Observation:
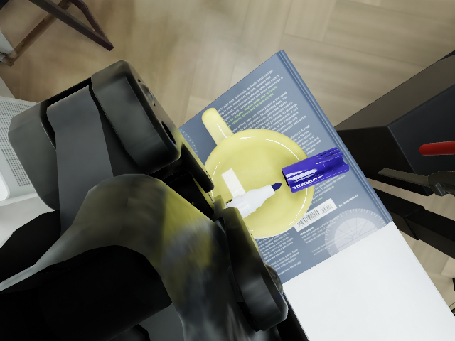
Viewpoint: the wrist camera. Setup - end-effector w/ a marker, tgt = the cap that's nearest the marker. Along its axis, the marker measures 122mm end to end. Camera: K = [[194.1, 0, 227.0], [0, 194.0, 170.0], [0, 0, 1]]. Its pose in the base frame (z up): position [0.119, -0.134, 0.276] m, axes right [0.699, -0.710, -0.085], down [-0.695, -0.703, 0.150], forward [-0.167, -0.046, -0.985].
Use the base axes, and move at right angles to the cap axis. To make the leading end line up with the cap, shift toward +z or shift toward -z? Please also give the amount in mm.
Unclear from this view: somewhere between 13 mm -z and 2 mm -z. A closer look or another angle would help.

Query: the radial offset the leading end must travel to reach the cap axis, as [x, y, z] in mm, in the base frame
[0.4, 0.6, -5.0]

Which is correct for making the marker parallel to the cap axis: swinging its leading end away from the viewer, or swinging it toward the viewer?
Toward

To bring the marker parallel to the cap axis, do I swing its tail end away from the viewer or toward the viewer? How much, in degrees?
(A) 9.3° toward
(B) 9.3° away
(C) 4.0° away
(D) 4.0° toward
B

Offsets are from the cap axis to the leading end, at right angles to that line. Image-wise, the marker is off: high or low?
Low

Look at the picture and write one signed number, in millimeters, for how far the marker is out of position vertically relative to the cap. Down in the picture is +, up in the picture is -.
+2 mm

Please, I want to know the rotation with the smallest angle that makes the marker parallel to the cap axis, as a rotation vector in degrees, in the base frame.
[-4, -10, -5]
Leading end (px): [281, 183]
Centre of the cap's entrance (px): [285, 178]
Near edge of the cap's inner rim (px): [286, 178]
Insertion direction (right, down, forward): [0.91, -0.39, -0.16]
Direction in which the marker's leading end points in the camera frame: [0.87, -0.49, 0.02]
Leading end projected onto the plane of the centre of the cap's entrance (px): [287, 181]
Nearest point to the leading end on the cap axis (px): [280, 180]
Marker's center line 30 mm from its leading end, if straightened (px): [240, 199]
